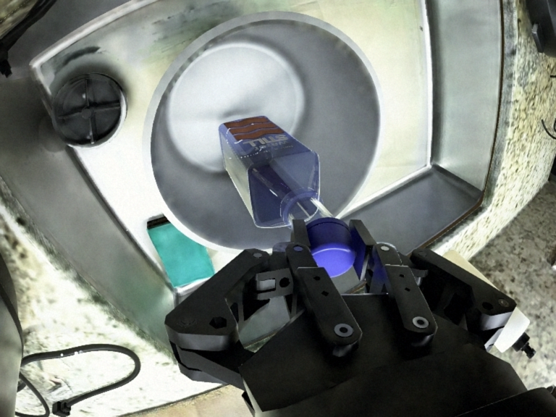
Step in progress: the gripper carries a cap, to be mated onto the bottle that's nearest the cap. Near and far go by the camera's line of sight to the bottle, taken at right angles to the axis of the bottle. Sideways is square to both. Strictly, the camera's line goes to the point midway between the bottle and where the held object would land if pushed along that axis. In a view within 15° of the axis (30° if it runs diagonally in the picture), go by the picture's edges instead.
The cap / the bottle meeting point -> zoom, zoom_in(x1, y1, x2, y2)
zoom_in(270, 180, 370, 280)
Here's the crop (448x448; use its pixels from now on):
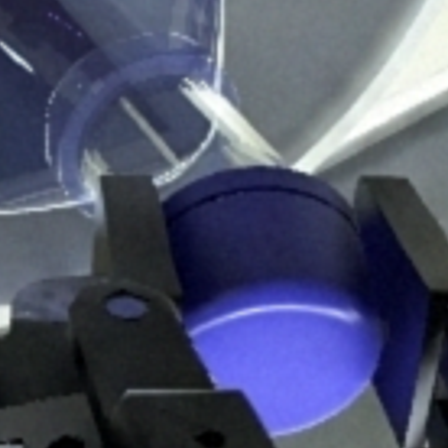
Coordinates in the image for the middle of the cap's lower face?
(248, 251)
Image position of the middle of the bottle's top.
(215, 217)
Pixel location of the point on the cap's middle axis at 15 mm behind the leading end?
(261, 331)
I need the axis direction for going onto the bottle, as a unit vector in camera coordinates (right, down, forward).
[-0.37, -0.52, 0.77]
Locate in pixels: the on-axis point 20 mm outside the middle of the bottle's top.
(284, 300)
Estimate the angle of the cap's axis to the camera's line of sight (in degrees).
45
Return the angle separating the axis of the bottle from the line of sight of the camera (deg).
48
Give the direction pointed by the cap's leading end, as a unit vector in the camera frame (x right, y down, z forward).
[0.01, -0.63, 0.78]
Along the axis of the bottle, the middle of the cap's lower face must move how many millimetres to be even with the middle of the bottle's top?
11 mm
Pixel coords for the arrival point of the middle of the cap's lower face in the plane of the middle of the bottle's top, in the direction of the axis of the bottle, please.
(212, 208)
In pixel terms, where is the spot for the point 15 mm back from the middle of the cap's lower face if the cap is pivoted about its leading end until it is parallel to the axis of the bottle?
(303, 317)
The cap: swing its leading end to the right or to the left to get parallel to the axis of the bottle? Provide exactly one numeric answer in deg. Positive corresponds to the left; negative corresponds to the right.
21
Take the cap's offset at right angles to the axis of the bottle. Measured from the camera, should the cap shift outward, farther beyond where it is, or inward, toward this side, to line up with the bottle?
Outward
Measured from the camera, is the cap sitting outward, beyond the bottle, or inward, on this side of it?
Inward
